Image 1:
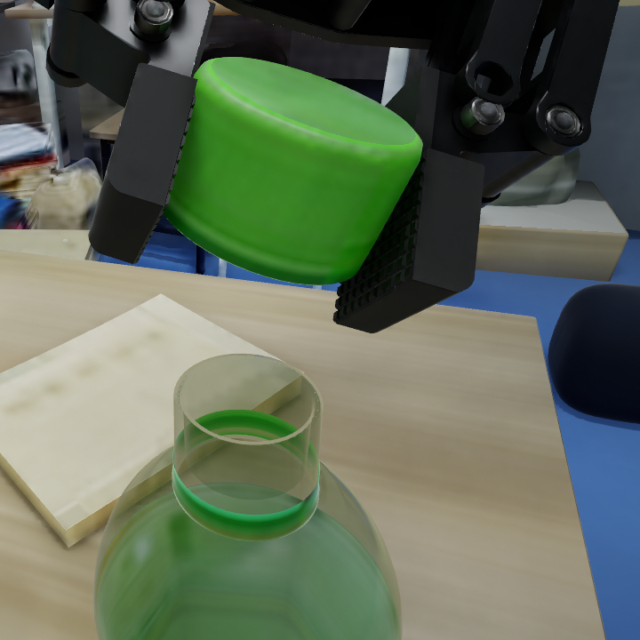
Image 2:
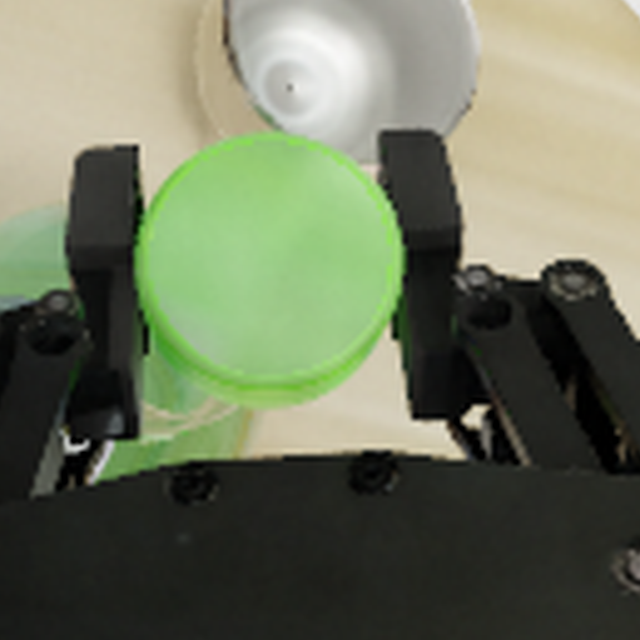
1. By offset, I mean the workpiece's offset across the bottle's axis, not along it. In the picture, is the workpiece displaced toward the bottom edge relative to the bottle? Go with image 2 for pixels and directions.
No
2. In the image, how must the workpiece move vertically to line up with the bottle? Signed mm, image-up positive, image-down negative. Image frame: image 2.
-1.3 mm
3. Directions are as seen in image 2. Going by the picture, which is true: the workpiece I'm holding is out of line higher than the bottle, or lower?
higher
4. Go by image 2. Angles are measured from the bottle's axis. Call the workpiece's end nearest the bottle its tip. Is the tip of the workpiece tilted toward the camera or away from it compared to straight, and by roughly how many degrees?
Away from the camera, 18°
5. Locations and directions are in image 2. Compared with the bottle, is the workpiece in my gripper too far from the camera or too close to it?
It's too far from the camera.
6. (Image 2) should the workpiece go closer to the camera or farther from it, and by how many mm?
closer to the camera, 1.1 mm
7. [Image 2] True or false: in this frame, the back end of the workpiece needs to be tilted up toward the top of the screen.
False
